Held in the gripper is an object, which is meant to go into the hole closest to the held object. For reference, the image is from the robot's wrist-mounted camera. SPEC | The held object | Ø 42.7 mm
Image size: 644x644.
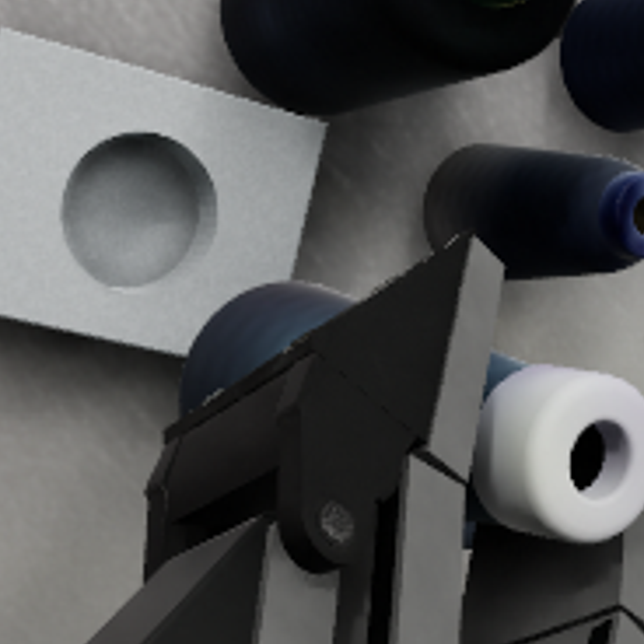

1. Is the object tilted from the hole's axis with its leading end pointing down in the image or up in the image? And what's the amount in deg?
Down, 4°

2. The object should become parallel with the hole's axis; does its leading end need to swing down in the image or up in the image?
Up

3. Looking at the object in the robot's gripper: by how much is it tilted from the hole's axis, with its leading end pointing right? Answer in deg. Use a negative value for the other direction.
-3

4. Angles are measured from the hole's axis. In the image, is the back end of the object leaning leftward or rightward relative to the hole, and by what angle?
Rightward, 3°

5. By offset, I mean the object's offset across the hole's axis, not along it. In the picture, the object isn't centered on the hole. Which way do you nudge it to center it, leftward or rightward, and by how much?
Leftward, 3.5 mm

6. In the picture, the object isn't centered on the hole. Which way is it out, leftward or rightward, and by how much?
Rightward, 3.5 mm

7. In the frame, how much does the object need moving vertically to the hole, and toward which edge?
33.0 mm, toward the top edge

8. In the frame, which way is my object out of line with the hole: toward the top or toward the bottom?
bottom
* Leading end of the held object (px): (285, 396)
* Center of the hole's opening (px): (140, 212)
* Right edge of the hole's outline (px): (218, 212)
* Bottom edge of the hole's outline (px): (141, 294)
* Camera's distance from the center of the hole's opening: 29.8 cm
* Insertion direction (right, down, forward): [-0.44, -0.03, 0.90]

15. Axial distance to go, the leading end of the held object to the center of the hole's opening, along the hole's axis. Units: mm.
Hard to tell when looking along the axis: probably 81 to 112 mm. A look from the side would help.
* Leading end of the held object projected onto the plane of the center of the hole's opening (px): (154, 334)
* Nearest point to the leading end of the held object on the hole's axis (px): (265, 217)
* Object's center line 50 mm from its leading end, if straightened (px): (406, 452)
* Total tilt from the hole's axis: 5°
